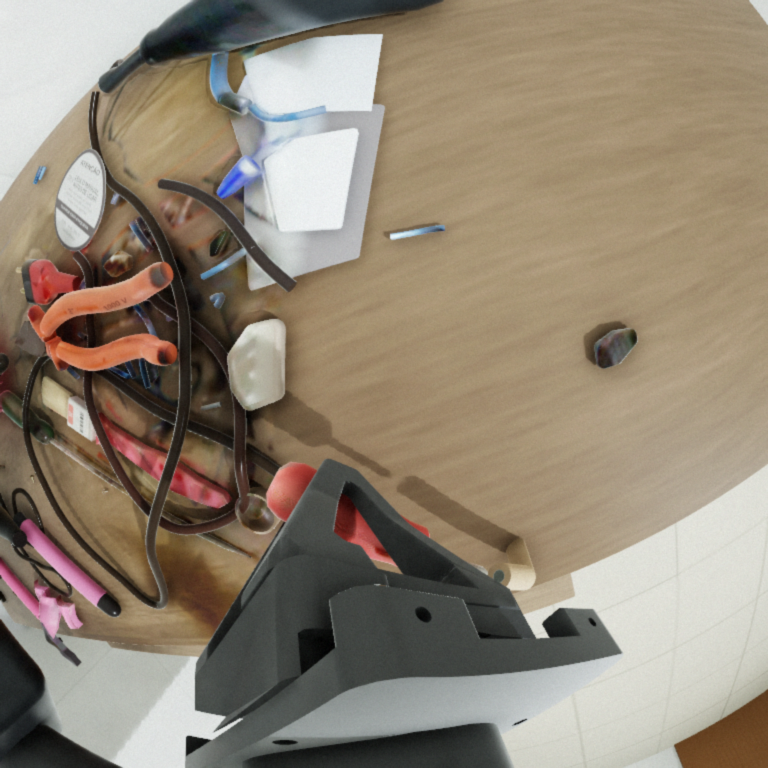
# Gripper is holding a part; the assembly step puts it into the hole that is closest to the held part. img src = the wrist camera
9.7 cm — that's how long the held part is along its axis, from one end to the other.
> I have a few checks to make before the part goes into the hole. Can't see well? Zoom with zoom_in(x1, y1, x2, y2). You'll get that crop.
zoom_in(440, 520, 540, 620)
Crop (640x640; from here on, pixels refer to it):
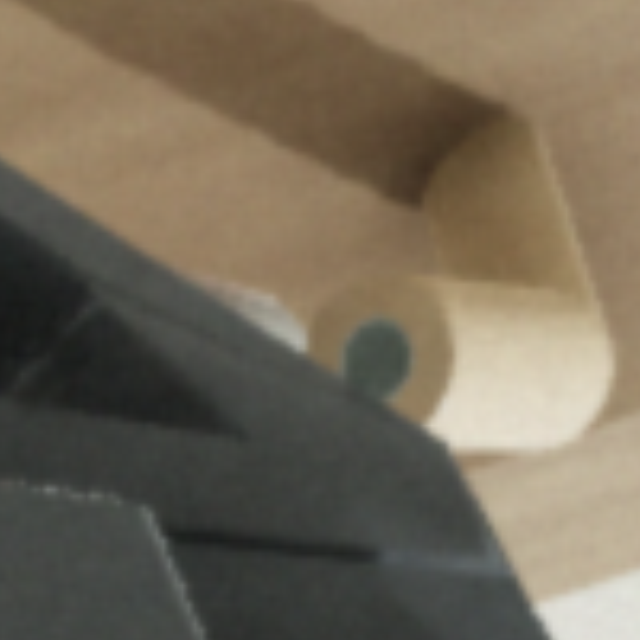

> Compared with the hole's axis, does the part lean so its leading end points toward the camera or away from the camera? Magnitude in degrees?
Hard to tell from this view: probably between 29.0 degrees toward and 11.0 degrees away. A closer look or another angle would help.

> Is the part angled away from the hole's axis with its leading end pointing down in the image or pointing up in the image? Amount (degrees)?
Unclear from this view: somewhere between 22.0 degrees up and 18.0 degrees down. A closer look or another angle would help.

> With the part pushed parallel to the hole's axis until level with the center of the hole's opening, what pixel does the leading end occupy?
(344, 348)

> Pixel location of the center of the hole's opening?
(376, 360)

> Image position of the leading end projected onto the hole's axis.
(333, 358)

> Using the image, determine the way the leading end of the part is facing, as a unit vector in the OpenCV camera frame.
[0.86, 0.48, 0.16]

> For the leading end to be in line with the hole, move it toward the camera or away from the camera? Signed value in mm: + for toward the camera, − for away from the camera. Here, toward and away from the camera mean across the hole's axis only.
3

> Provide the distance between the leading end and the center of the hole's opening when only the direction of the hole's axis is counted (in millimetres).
6 mm

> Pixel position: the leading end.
(300, 345)

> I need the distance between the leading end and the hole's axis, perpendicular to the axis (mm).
3 mm
